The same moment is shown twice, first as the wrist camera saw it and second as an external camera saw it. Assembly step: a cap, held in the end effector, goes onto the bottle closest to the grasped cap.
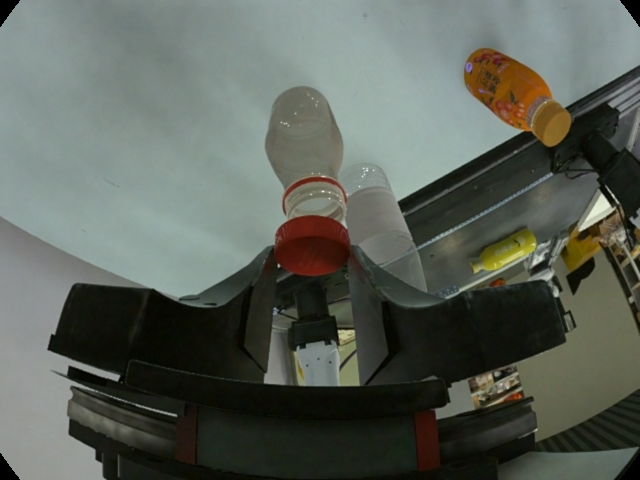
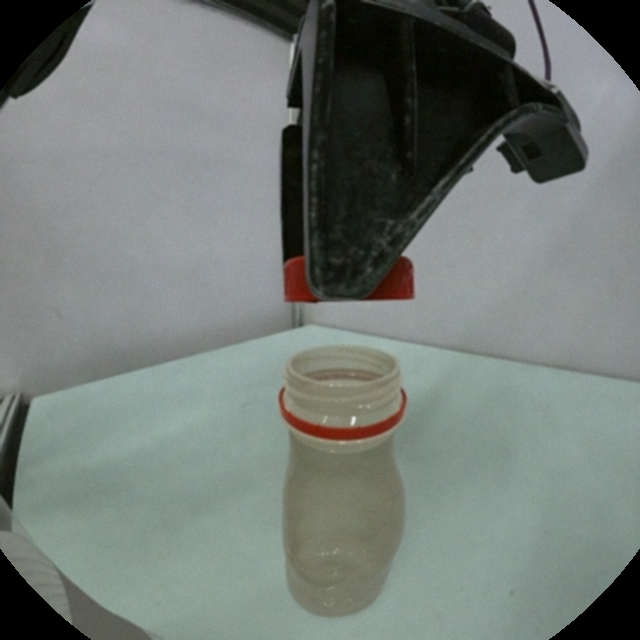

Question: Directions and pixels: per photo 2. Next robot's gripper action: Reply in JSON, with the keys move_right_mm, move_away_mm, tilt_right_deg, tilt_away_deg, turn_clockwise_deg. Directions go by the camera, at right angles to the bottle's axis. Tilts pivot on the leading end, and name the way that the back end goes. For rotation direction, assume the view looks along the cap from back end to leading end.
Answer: {"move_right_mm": -1.6, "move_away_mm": -6.3, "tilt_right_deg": 2, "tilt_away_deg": -7, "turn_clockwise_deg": 0}
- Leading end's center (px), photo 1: (312, 239)
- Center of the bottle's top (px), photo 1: (317, 218)
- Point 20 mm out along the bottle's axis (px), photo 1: (322, 245)
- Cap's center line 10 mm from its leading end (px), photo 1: (312, 255)
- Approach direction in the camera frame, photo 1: [-0.15, -0.80, 0.58]
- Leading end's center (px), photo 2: (349, 299)
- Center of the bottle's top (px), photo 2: (343, 360)
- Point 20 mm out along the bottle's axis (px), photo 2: (343, 294)
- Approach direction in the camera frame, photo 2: [0.01, 0.98, 0.21]
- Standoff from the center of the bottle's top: 17.5 mm
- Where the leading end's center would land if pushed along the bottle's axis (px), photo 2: (348, 354)
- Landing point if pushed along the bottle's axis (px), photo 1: (308, 215)
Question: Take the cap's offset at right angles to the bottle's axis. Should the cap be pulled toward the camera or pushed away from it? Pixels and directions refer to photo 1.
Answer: pushed
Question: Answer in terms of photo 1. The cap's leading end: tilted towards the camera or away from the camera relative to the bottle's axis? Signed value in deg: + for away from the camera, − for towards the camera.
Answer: 1.3
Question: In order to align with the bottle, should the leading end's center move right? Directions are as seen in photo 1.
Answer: Yes
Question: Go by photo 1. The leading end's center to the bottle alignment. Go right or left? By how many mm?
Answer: Right, 5.1 mm
